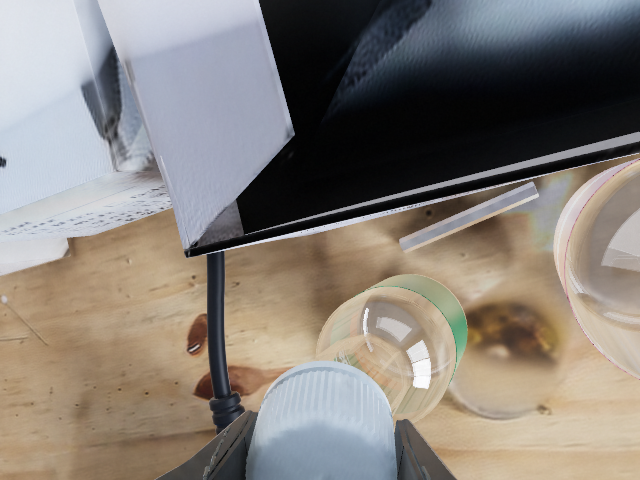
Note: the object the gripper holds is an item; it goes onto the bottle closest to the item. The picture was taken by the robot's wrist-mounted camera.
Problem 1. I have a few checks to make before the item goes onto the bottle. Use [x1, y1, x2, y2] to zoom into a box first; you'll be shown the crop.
[250, 270, 460, 480]
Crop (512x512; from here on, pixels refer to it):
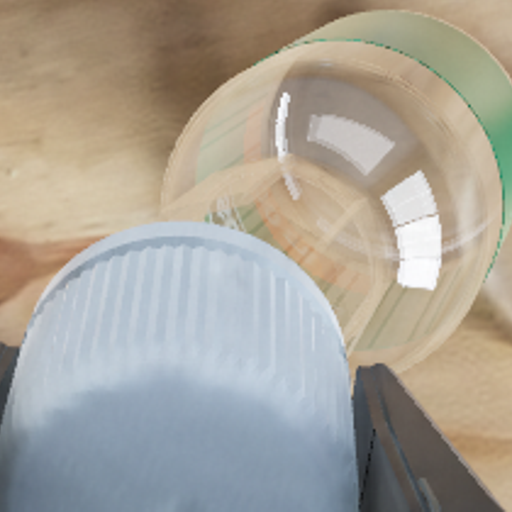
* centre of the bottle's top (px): (232, 312)
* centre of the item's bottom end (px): (184, 368)
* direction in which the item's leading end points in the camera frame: [0.06, -0.26, 0.96]

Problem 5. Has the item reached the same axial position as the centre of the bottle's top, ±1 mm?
no
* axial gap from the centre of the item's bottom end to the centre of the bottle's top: 16.6 mm
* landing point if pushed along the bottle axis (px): (231, 315)
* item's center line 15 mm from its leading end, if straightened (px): (131, 427)

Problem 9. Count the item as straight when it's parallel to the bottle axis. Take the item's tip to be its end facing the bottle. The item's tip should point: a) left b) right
b

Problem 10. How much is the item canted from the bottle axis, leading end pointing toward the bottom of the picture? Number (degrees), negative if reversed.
-11
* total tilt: 19°
